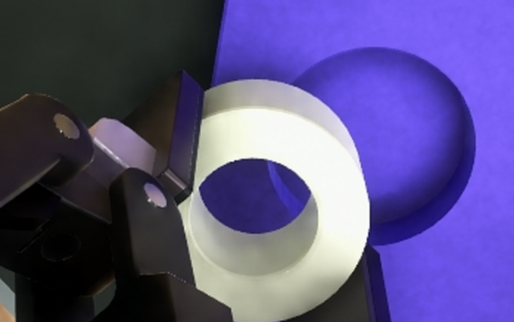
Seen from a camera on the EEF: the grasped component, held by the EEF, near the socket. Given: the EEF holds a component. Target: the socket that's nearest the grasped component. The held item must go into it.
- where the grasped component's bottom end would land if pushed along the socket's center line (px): (257, 156)
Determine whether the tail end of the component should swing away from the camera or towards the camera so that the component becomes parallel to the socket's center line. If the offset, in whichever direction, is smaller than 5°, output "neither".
neither
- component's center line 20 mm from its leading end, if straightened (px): (252, 219)
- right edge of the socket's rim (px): (476, 140)
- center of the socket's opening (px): (370, 149)
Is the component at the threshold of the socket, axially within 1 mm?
no
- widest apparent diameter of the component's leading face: 211 px
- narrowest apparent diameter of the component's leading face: 198 px
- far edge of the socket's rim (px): (378, 246)
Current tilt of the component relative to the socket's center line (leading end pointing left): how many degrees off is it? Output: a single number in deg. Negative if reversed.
0
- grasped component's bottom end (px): (255, 180)
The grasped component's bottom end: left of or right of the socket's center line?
left
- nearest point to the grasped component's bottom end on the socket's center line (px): (377, 172)
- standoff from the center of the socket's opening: 14.0 mm
